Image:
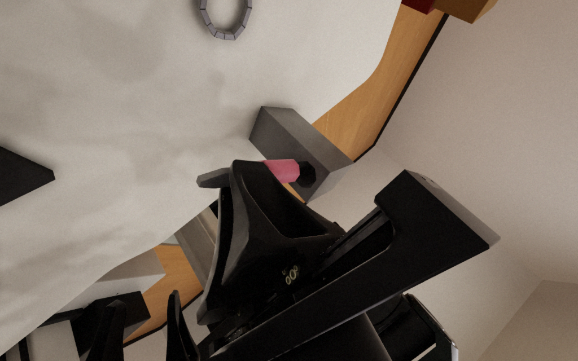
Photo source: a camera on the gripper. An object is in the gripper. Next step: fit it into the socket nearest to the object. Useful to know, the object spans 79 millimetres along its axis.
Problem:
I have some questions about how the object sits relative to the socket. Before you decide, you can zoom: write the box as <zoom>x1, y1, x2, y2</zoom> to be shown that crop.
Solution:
<zoom>240, 110, 340, 210</zoom>
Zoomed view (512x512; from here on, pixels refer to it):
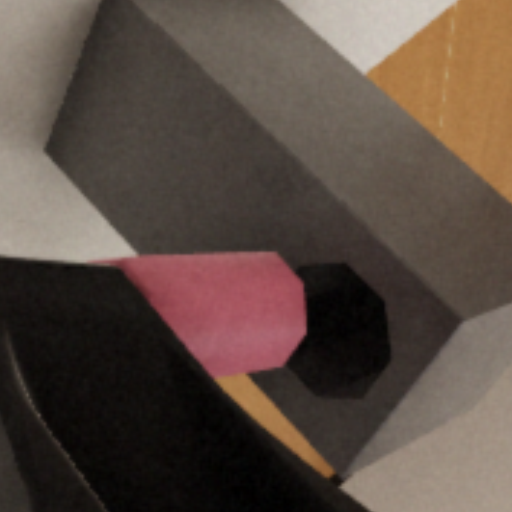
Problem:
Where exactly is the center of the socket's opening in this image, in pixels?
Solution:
[330, 331]
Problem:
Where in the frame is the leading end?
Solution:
[264, 309]
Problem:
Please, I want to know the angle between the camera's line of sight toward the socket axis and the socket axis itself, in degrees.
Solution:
38
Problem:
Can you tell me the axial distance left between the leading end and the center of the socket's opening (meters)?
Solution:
0.0120
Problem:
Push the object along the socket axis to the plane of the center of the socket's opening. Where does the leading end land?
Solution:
[307, 297]
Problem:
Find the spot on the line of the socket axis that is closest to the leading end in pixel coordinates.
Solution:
[288, 346]
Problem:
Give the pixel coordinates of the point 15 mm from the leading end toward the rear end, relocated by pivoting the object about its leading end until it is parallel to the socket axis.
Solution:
[204, 326]
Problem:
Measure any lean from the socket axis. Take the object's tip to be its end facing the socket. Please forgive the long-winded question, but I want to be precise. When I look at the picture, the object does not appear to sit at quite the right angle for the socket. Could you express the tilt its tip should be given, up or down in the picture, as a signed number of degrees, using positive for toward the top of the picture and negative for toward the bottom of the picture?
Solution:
+7°
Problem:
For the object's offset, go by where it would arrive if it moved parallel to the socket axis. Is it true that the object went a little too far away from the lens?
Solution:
Yes
